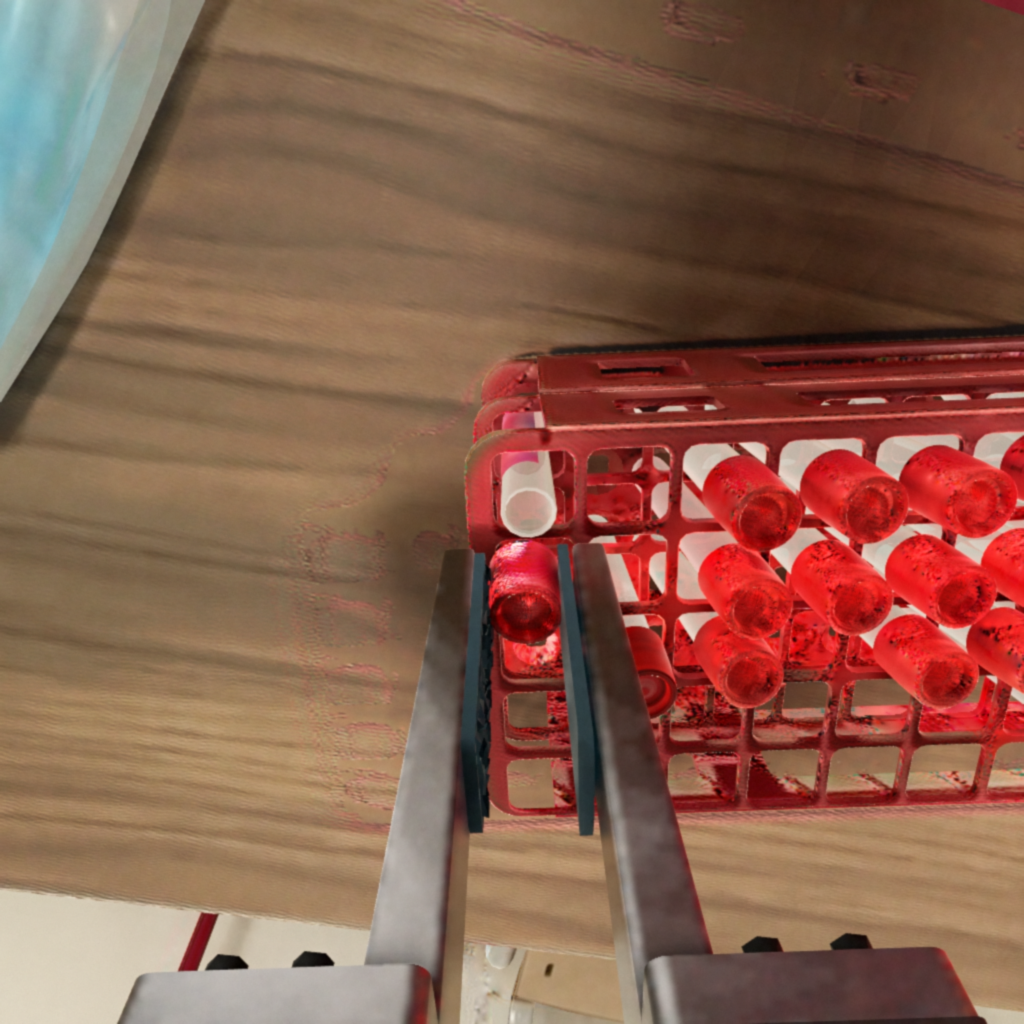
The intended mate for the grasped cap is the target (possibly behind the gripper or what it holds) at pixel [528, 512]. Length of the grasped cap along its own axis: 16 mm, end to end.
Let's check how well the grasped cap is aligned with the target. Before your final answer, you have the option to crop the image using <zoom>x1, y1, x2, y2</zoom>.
<zoom>370, 400, 630, 660</zoom>
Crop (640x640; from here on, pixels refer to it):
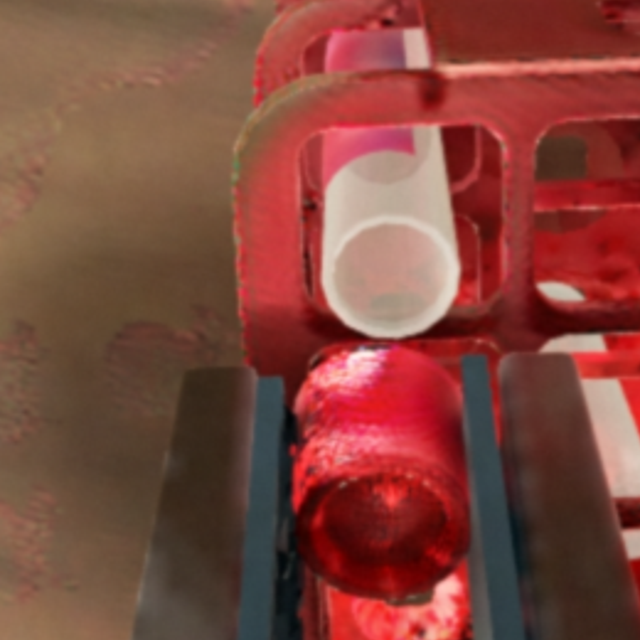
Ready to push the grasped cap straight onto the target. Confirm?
Not yet. Swing the grasped cap's back end 5 degrees toward the viewer, pivoting on its leading end. Shift the grasped cap 1.3 mm to the right and 12.1 mm toward the viewer. Then guide it straight on.
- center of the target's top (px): (390, 276)
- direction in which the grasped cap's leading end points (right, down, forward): [-0.01, -0.48, 0.88]
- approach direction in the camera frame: [0.00, -0.40, 0.92]
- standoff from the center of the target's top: 1.5 mm
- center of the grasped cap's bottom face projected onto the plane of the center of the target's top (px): (379, 408)
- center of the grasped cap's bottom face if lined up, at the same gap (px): (391, 284)
